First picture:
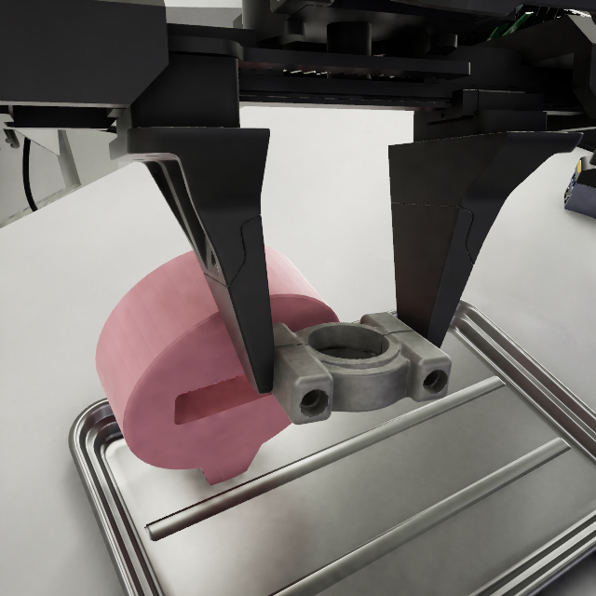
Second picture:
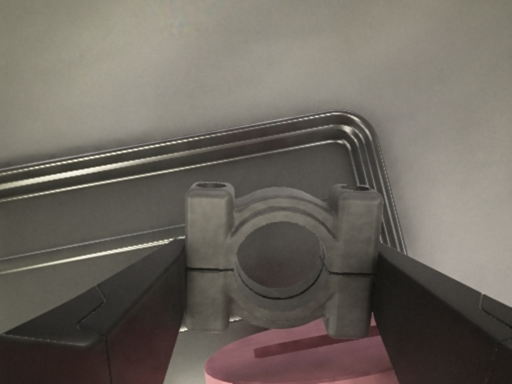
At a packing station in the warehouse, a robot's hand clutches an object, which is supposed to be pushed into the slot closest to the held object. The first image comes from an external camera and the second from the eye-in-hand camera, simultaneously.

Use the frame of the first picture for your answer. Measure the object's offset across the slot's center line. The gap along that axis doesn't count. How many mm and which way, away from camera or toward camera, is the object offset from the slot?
19.2 mm toward the camera.
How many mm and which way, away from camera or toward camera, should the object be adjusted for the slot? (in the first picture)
19.2 mm away from the camera.
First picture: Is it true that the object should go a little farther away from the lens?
Yes
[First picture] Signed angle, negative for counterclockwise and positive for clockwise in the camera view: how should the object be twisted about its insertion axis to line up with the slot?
-2.6°
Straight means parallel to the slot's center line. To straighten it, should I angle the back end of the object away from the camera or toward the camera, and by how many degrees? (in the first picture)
Away from the camera, 23.6 degrees
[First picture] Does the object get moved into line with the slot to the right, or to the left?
left
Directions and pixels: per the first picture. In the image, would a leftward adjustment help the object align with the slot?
Yes
